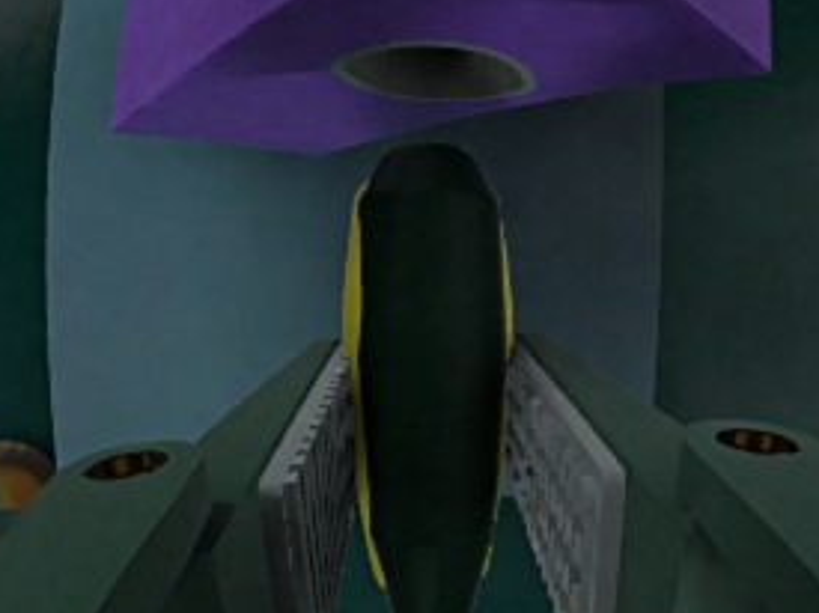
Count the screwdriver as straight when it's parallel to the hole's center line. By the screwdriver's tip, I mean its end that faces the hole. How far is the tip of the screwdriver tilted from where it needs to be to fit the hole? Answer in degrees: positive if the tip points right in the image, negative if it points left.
-3°

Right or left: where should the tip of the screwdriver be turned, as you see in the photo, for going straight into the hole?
right

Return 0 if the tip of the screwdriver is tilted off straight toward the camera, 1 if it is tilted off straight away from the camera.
1

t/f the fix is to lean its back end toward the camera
false
